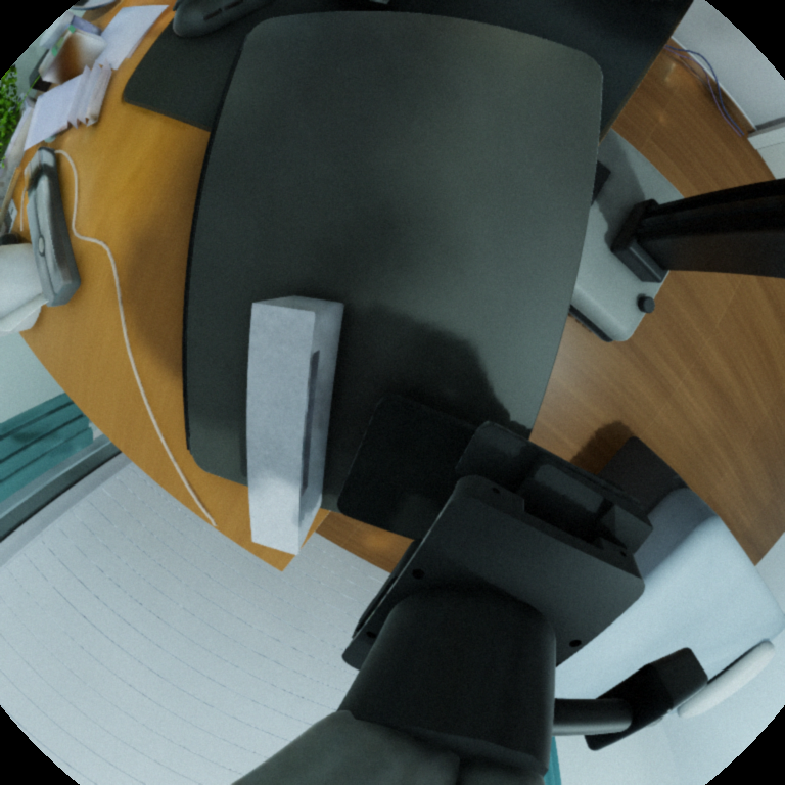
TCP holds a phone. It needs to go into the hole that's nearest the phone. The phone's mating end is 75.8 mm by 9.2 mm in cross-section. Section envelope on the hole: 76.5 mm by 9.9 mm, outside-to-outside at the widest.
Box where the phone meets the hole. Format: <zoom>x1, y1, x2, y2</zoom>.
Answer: <zoom>210, 300, 480, 570</zoom>
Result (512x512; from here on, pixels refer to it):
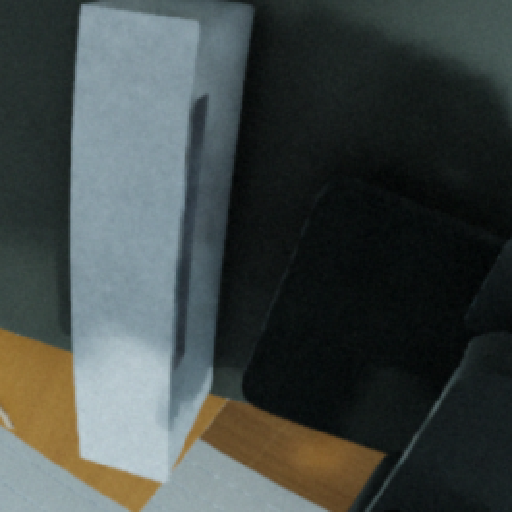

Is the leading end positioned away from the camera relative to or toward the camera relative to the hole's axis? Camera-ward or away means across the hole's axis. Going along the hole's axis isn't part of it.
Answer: away

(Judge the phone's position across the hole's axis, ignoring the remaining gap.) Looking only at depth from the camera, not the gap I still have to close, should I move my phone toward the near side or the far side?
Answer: Toward the near side.

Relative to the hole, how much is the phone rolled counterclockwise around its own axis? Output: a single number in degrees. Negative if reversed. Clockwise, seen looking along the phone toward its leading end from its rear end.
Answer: 0

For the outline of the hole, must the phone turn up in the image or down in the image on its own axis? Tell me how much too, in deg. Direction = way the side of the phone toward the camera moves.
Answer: 0°

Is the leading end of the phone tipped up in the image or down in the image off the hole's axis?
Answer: up

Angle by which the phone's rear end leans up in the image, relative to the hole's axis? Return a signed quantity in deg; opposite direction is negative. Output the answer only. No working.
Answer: -9

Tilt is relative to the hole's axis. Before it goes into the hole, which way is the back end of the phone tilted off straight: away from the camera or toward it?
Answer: The back end is tilted 8° away from the camera.

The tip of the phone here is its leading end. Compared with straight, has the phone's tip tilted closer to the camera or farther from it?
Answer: Closer to the camera.
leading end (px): (276, 293)
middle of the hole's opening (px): (187, 242)
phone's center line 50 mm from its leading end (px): (444, 356)
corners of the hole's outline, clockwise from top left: (195, 100), (208, 92), (184, 353), (173, 372)
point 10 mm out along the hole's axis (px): (225, 251)
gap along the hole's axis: 23 mm
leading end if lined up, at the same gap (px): (276, 262)
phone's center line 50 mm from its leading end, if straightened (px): (458, 329)
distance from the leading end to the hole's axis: 16 mm
